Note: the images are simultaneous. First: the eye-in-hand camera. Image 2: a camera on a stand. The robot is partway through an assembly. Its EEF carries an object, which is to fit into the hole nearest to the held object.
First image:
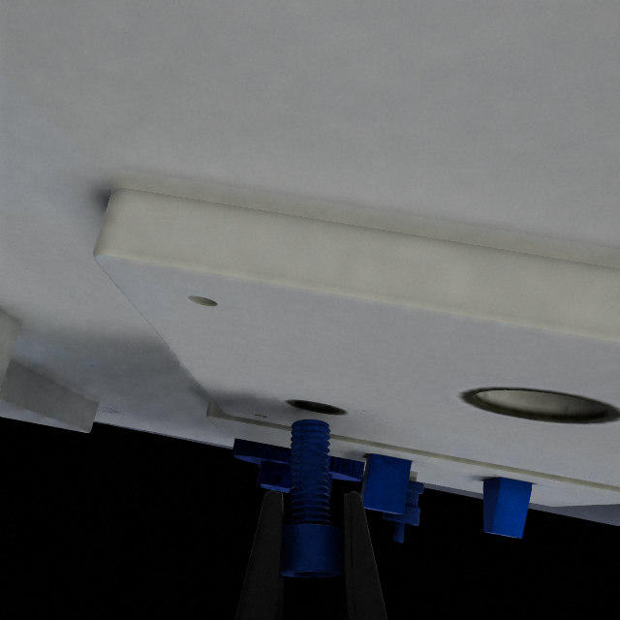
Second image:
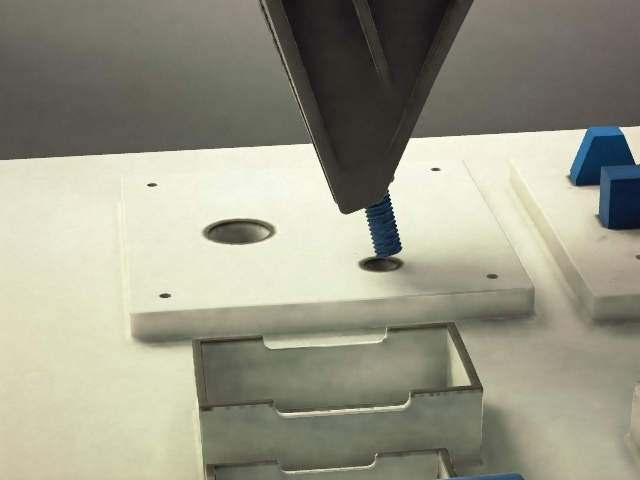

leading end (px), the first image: (310, 425)
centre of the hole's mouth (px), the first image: (316, 407)
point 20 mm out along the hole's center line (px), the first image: (297, 510)
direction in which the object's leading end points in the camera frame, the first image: [0.00, -0.88, 0.47]
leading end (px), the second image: (389, 253)
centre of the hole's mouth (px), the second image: (380, 264)
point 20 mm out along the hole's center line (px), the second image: (380, 197)
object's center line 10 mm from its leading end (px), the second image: (381, 219)
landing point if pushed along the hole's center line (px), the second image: (389, 264)
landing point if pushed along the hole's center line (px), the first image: (313, 408)

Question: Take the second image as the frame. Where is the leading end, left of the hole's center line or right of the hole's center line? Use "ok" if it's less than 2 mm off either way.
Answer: right

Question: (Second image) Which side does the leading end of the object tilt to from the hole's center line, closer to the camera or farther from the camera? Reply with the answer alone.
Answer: closer

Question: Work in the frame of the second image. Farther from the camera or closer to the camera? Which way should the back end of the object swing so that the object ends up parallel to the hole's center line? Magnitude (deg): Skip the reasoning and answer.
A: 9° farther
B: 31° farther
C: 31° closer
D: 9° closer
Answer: D

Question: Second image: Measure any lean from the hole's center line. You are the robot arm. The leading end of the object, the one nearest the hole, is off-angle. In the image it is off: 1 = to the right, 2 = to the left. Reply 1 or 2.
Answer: 1

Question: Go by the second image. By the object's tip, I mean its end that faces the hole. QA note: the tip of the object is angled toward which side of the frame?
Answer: Right

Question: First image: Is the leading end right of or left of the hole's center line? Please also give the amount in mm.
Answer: left, 0.5 mm
